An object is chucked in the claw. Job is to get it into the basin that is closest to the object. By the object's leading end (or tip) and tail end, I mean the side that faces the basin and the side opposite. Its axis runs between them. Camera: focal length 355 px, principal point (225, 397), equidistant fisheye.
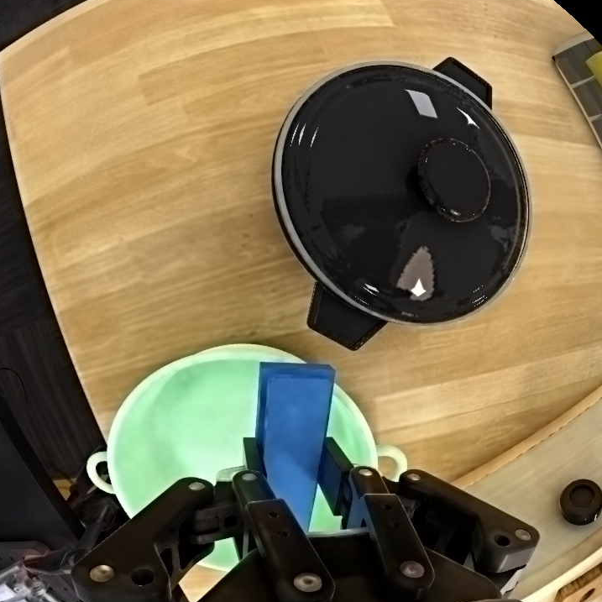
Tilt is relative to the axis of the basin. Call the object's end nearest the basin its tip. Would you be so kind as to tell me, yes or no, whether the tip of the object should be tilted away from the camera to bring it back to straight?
No
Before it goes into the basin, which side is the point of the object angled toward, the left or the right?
It's angled toward the left.
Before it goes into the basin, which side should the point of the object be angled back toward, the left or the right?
It should be angled back toward the right.
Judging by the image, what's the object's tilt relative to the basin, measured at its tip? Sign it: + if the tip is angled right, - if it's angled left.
-8°
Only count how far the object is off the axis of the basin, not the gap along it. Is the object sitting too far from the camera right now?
No
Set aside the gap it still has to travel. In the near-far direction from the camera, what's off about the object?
It's too near the camera.
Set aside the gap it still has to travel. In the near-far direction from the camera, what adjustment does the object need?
Move it farther from the camera.
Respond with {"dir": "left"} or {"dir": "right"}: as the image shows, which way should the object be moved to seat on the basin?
{"dir": "left"}
